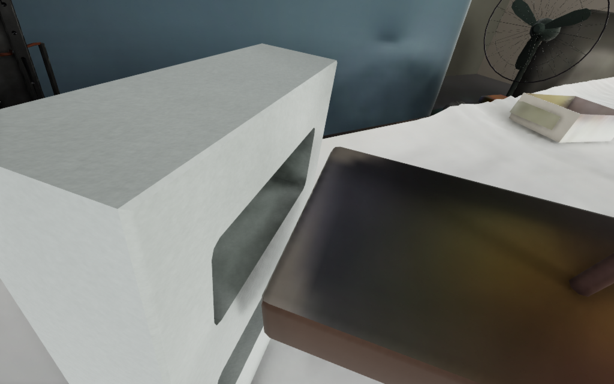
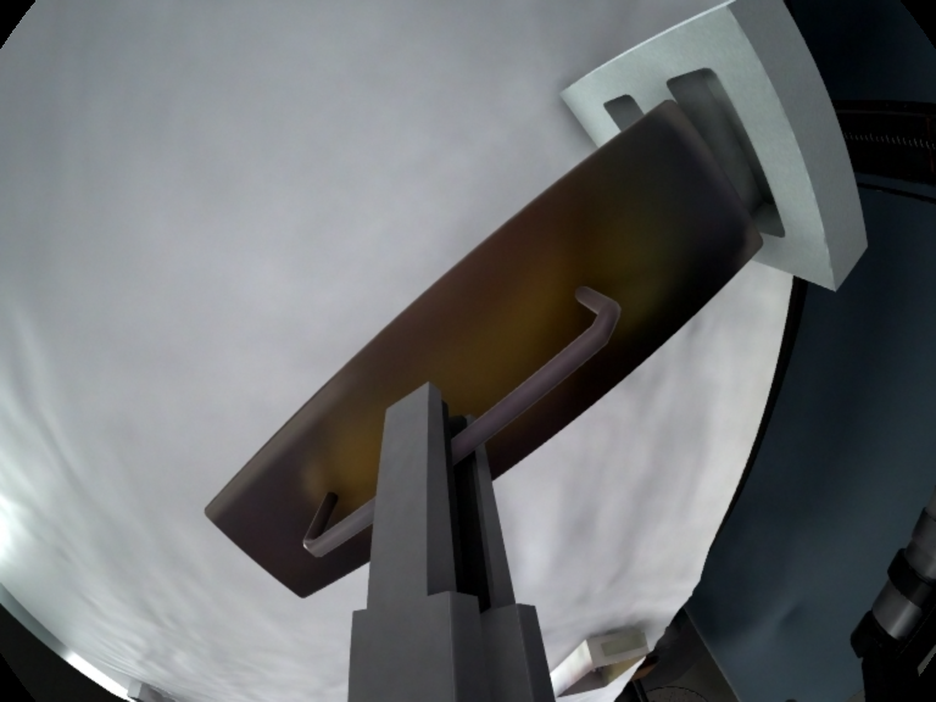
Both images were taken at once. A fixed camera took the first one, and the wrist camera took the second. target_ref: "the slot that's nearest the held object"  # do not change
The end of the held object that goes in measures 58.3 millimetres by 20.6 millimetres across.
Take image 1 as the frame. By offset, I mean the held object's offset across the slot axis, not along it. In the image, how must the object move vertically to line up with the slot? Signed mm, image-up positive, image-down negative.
+3.3 mm

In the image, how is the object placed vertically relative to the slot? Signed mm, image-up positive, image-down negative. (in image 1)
-3.3 mm

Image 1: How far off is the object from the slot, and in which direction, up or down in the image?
3.3 mm down

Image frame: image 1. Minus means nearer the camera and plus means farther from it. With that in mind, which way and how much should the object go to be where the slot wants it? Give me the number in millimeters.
-6.6 mm

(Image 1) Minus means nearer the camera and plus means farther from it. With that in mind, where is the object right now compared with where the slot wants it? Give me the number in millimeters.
+6.6 mm

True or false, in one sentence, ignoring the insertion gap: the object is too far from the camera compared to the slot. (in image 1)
True, it is too far from the camera.
